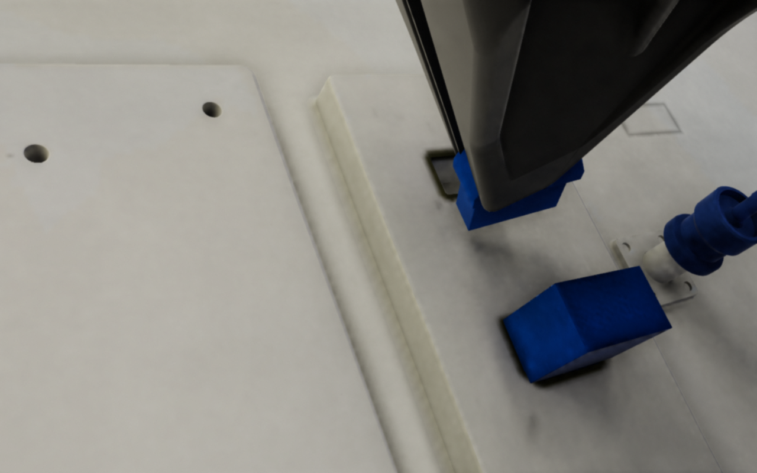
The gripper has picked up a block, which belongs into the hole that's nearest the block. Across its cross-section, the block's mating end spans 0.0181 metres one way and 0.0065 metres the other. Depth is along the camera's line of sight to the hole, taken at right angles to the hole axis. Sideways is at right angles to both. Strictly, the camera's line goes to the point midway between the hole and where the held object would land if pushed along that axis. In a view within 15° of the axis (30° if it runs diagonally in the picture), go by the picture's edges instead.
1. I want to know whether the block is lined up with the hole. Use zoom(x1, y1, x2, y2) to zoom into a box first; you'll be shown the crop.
zoom(360, 130, 610, 380)
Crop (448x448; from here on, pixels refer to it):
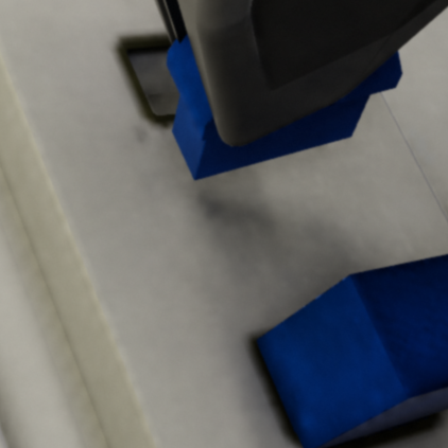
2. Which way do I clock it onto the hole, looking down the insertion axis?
Counterclockwise
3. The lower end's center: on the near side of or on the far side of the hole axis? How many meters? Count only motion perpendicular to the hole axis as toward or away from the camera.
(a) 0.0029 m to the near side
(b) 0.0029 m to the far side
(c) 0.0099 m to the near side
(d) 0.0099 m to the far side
c
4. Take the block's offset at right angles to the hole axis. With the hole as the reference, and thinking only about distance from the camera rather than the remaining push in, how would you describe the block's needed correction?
Further from the camera
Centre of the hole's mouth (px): [212, 74]
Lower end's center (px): [262, 133]
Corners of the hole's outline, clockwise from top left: [125, 48], [264, 37], [294, 99], [155, 115]
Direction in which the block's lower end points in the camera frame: [-0.04, 0.53, 0.85]
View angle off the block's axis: 37 degrees
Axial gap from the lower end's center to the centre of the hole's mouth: 0.0079 m
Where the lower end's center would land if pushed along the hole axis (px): [222, 171]
